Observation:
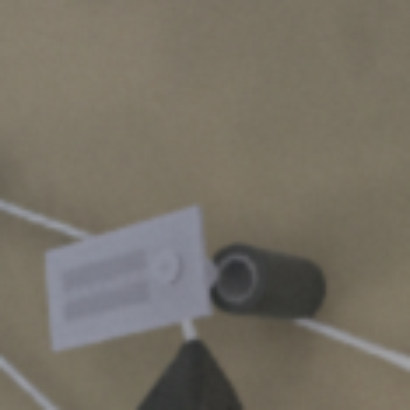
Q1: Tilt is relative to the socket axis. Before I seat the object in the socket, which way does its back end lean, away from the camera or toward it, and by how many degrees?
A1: Away from the camera, by 6.1 degrees.

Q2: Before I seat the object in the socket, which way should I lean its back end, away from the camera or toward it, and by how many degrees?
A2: Toward the camera, by 6.1 degrees.
